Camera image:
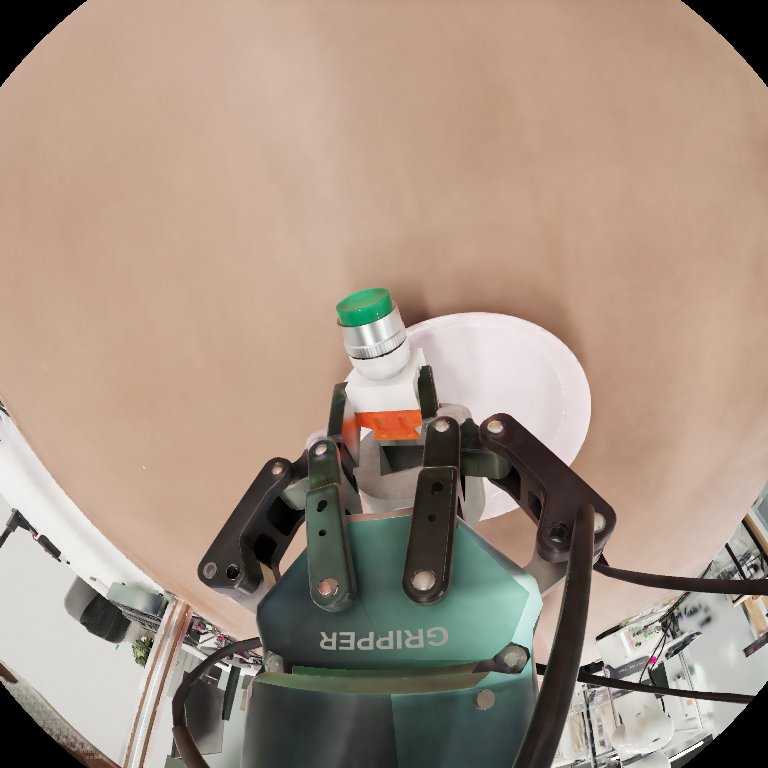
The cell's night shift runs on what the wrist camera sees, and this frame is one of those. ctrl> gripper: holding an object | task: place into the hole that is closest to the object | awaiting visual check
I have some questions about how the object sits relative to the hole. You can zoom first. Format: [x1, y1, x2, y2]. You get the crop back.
[210, 210, 520, 520]
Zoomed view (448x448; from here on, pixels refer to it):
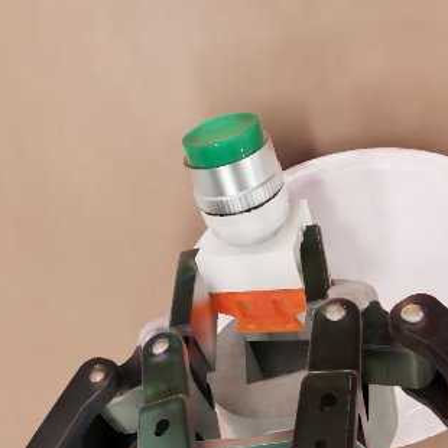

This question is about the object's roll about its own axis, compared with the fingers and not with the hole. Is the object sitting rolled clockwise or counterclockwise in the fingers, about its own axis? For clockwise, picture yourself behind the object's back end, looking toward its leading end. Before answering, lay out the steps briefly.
Across its leading end, its midline runs from [249, 331] to [326, 329]
Square in the fingers, that would run from [248, 338] to [326, 322]
So it's rolled about 13° clockwise
Answer: Clockwise

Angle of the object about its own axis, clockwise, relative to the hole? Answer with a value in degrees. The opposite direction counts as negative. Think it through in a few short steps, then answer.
Across its leading end, its midline runs from [249, 331] to [326, 329]
Matched to the hole, that would run from [248, 340] to [326, 320]
So it's rolled about 18° clockwise
Answer: 18

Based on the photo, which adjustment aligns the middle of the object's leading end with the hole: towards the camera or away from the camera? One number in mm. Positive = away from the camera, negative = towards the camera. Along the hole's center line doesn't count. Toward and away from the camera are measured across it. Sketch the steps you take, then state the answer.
Leading end at [287, 330], hole at [290, 345]
Gap along the axis ≈ 3.5 mm
Pushed straight in, it lands at [289, 337]
Its miss has a component of 8.2 px away from the camera
Scale that way ≈ 1.7 px/mm
Offset = 8.2 / 1.7 = 4.8 mm
Answer: -4.8

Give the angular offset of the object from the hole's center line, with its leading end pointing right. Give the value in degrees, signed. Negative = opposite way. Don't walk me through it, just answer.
0

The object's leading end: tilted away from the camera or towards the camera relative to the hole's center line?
Away

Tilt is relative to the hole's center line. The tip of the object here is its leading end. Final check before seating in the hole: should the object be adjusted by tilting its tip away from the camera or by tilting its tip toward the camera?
It should be adjusted by tilting its tip 6° toward the camera.
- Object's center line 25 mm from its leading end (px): [270, 280]
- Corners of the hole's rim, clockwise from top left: [244, 333], [329, 309], [344, 359], [246, 384]
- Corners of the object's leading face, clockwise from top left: [252, 321], [328, 319], [324, 339], [246, 341]
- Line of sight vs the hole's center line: 50°
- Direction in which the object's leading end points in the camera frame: [0.27, 0.78, 0.56]
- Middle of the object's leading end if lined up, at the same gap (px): [288, 338]
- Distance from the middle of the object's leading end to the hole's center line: 4.9 mm
